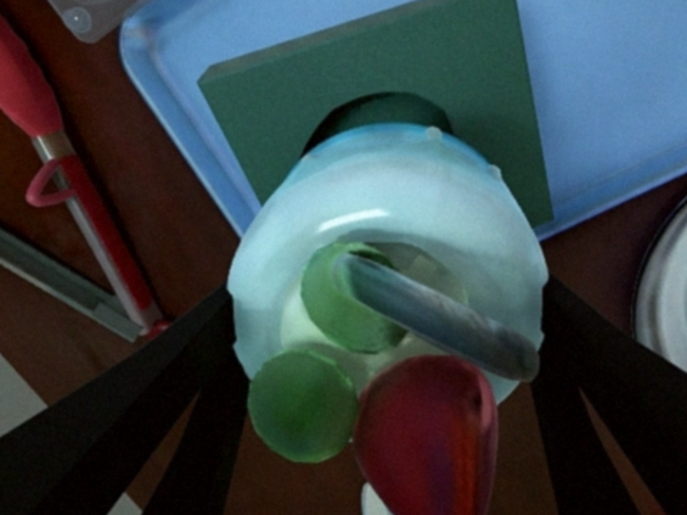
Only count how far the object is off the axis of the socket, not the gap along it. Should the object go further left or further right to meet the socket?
right
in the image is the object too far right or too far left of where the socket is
too far left
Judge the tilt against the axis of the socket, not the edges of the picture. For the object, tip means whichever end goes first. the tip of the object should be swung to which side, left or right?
left
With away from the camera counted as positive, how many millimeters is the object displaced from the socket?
-12.2 mm
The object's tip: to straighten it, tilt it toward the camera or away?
Toward, by 8°.
